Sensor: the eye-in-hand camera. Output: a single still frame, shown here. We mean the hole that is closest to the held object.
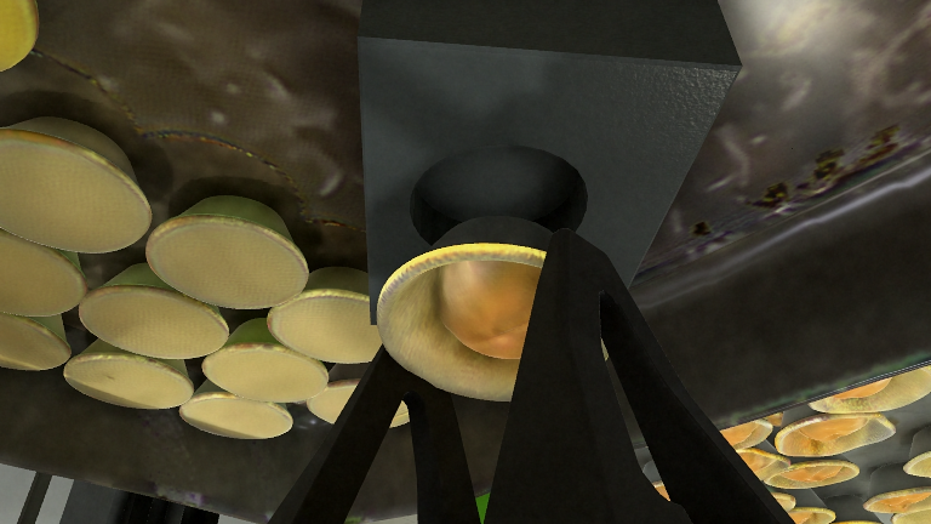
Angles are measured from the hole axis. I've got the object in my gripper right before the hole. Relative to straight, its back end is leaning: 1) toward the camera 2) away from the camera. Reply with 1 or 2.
1
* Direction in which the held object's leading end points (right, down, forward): [0.11, -0.73, 0.68]
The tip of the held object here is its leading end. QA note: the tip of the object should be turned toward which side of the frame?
Left
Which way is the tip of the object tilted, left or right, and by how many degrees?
Right, 6 degrees
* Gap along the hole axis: 17.0 mm
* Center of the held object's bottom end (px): (502, 262)
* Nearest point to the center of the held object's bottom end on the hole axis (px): (501, 264)
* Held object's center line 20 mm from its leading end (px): (496, 328)
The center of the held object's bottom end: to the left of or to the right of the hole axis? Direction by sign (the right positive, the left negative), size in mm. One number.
+0.2
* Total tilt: 9 degrees
